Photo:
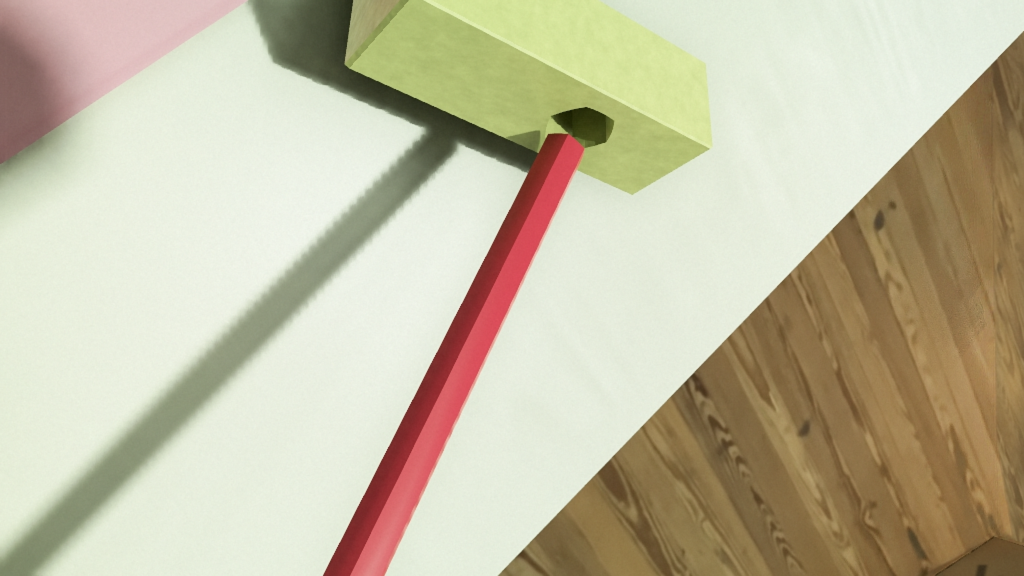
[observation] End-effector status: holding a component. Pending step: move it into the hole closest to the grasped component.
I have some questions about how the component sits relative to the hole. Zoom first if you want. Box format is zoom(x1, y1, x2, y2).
zoom(430, 60, 670, 300)
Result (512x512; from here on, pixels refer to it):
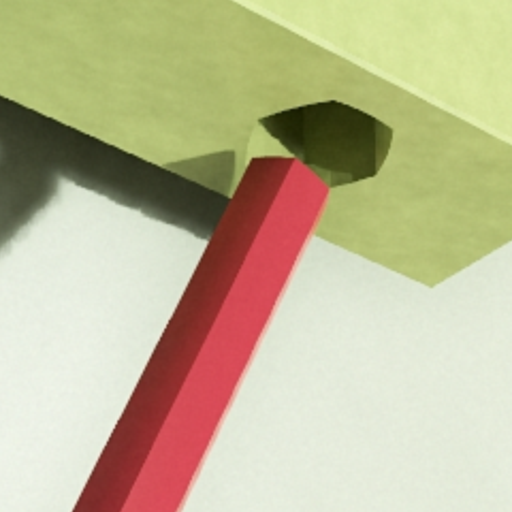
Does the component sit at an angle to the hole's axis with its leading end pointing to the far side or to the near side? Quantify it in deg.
8° to the far side
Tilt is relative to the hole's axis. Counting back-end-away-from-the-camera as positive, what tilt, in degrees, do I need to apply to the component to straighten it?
8 degrees
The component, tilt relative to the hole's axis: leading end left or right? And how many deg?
20° right
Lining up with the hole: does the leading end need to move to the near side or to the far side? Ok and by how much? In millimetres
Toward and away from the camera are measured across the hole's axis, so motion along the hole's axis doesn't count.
1.7 mm to the near side
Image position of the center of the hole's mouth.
(318, 147)
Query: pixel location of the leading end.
(286, 188)
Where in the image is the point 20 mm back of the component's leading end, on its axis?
(203, 356)
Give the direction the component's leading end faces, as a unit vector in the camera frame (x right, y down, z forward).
[0.38, -0.79, 0.49]
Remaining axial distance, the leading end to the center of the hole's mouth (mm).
3.1 mm
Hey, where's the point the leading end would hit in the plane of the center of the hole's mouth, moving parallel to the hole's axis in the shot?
(286, 159)
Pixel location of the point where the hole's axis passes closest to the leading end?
(318, 177)
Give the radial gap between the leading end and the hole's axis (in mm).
3.3
